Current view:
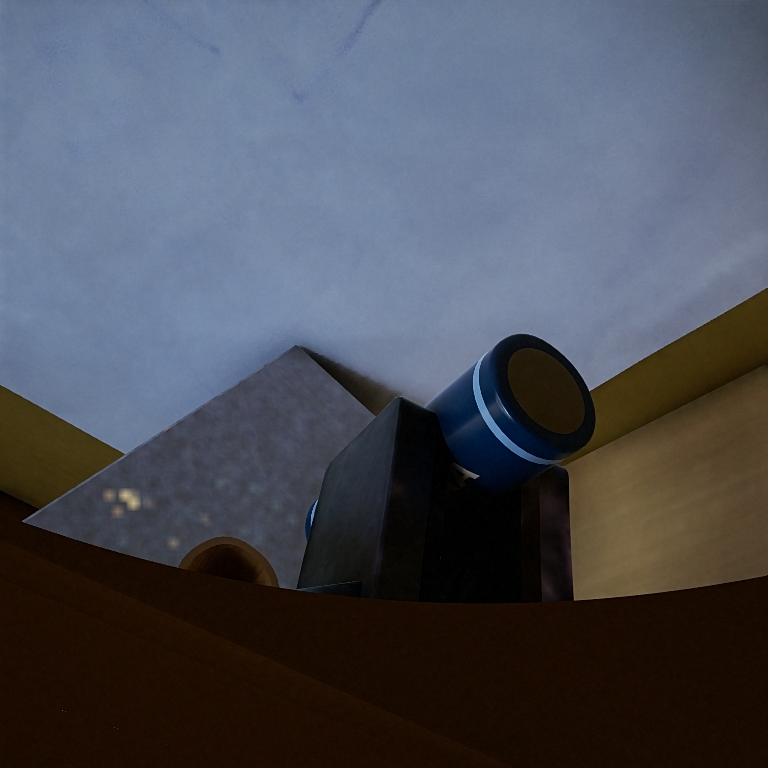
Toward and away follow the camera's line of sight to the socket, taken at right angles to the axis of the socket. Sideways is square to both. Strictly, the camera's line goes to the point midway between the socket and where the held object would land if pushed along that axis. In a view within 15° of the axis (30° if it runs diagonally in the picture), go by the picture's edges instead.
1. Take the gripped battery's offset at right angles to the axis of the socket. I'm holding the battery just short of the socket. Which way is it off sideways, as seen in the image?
Right.
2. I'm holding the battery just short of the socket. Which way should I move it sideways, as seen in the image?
Left.
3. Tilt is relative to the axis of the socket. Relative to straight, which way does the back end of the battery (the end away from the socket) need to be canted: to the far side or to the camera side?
Far side
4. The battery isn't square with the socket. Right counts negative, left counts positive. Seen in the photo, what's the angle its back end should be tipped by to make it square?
6°
